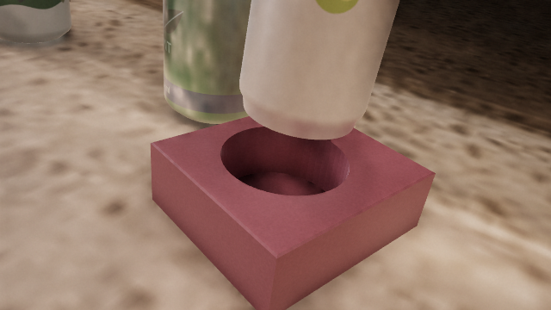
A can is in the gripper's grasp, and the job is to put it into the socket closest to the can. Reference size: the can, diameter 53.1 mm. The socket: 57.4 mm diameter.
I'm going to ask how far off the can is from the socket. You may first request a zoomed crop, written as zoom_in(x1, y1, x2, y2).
zoom_in(190, 0, 460, 270)
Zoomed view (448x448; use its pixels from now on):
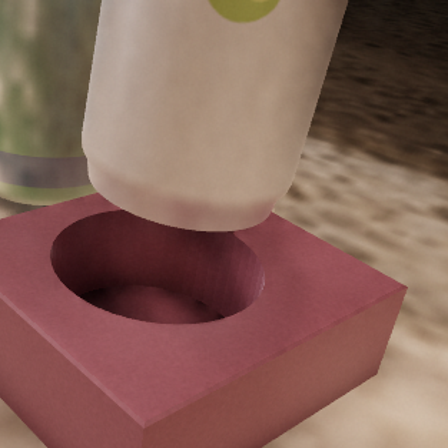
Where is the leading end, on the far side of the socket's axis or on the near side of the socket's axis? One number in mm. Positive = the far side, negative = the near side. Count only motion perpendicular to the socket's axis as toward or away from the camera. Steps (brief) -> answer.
Leading end at (180, 188), socket at (158, 260)
Gap along the axis ≈ 21.3 mm
Pushed straight in, it lands at (169, 259)
Its miss has a component of 2.6 px to the far side
Scale that way ≈ 1.91 px/mm
Offset = 2.6 / 1.91 = 1.4 mm
=> 1.4
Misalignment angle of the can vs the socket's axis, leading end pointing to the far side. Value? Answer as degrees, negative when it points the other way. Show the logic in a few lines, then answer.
Leading end at (180, 188)
30 mm back along its center line: (205, 73)
If it were straight, that would be at (197, 73)
The difference has a component of 1.2 px to the far side
At about 1.27 px/mm, that's 1.2 / 1.27 = 0.9 mm
Its top leans asin(0.9 / 30) = 2° that way, so its leading end points to the near side
=> -2
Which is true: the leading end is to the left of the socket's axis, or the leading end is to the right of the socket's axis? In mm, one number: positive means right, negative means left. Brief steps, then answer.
Leading end at (180, 188), socket at (158, 260)
Gap along the axis ≈ 21.3 mm
Pushed straight in, it lands at (169, 259)
Its miss has a component of 10.6 px right
Scale that way ≈ 3.73 px/mm
Offset = 10.6 / 3.73 = 2.8 mm
=> 2.8
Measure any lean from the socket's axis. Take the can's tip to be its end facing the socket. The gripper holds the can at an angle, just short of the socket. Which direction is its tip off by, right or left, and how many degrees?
Left, 4 degrees
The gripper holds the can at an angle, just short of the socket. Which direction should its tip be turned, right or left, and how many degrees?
Right, 4 degrees
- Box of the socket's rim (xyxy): [50, 209, 265, 324]
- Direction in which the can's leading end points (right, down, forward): [-0.18, 0.85, 0.49]
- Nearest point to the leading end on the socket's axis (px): (168, 188)
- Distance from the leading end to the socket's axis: 3.1 mm
